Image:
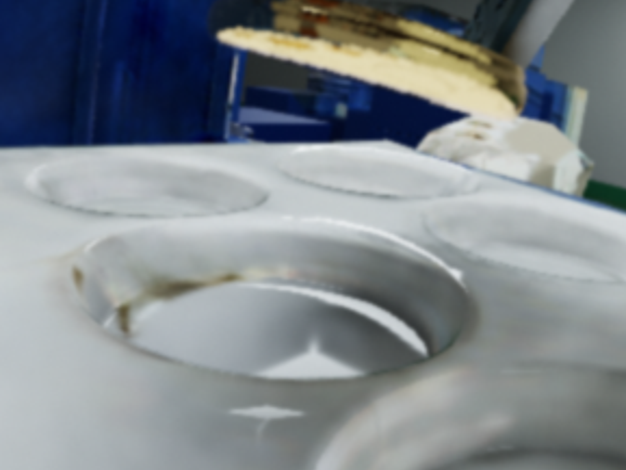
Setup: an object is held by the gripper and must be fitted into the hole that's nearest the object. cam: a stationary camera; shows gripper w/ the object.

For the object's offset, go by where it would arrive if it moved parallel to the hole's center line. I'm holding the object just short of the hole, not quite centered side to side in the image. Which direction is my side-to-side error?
Rightward.
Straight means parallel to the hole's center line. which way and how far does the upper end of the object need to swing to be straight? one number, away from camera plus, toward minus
-1.6°
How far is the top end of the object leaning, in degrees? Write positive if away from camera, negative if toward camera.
+1.6°
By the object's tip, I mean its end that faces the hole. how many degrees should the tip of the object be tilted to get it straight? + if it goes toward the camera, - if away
-1.6°
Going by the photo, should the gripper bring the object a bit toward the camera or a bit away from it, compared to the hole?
A bit toward the camera, 7.0 mm.
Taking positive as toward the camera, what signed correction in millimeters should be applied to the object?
+7.0 mm
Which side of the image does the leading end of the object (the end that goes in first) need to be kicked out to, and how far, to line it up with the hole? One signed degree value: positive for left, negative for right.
-7.7°
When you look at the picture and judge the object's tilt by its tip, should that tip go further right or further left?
The tip should go further right.
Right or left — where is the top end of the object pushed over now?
It is pushed over to the right.
